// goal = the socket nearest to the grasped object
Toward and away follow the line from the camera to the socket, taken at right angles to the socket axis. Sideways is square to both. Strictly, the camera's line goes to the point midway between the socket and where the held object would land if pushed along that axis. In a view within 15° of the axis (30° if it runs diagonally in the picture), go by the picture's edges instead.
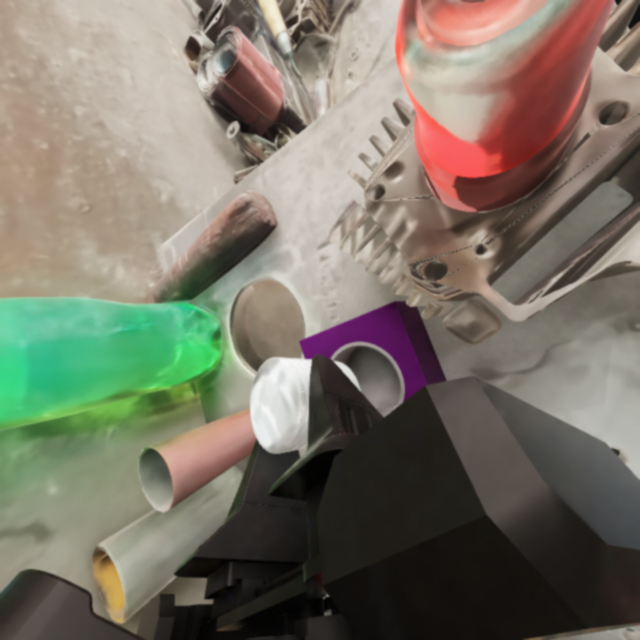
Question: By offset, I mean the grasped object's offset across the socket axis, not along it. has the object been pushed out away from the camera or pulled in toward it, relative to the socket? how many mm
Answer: pushed out away from the camera, 14.4 mm
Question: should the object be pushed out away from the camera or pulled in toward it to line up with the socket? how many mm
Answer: pulled in toward the camera, 14.4 mm
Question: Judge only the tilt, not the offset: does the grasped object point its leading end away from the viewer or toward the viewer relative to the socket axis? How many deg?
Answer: Toward, 8 degrees
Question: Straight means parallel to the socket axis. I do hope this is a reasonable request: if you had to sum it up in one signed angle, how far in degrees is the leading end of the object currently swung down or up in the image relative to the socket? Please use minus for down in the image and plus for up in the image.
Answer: -19°
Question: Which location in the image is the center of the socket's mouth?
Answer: [362, 383]
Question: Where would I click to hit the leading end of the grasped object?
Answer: [333, 399]
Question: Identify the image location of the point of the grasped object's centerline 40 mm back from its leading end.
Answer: [274, 403]
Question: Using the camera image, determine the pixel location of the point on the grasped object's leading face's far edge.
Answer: [310, 415]
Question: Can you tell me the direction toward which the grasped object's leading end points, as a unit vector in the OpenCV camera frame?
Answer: [0.74, 0.14, 0.66]
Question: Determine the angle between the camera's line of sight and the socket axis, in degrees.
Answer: 28 degrees
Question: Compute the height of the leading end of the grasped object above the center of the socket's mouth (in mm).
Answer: 13.6 mm
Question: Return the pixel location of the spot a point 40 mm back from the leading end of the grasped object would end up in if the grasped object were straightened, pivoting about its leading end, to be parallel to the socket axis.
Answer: [291, 425]
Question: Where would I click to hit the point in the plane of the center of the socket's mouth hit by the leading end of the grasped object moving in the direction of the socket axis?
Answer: [343, 393]
